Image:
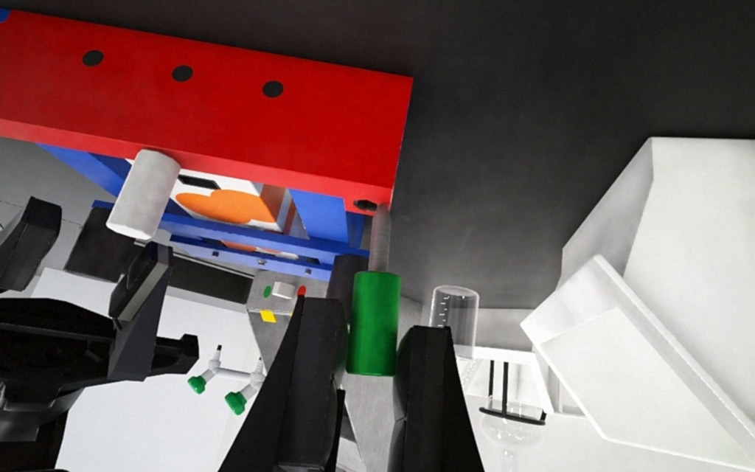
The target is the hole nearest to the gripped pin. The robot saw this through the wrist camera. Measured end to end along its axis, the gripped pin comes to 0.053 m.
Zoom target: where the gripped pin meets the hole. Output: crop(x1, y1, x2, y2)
crop(310, 140, 460, 290)
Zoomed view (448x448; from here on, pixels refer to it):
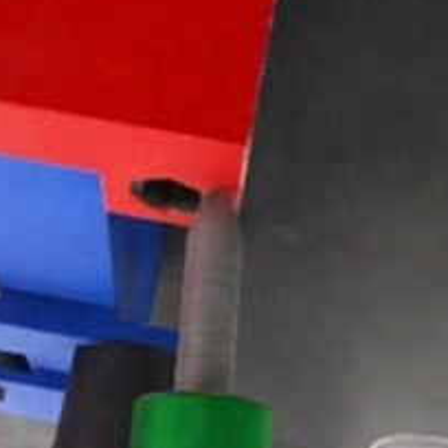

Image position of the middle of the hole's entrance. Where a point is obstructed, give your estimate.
(169, 197)

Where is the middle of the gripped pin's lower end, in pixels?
(218, 193)

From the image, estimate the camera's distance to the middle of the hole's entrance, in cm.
12.9 cm

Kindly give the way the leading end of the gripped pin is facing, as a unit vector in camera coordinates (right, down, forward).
[0.08, -0.94, 0.32]

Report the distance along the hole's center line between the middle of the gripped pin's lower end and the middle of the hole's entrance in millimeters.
0.6 mm

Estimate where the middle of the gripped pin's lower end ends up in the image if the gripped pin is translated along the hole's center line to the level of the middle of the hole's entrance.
(219, 188)

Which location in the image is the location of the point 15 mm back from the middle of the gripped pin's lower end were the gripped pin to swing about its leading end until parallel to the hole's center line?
(194, 321)

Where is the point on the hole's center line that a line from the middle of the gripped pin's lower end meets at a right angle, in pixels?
(168, 201)

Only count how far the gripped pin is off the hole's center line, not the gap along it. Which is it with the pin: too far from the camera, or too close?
Too close to the camera, 5.2 mm.

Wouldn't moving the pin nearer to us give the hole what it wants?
No

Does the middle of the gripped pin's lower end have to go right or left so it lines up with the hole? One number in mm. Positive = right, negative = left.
-5.4

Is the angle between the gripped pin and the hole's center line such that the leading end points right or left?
Left

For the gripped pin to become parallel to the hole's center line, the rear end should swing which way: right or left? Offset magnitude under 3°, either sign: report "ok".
Left
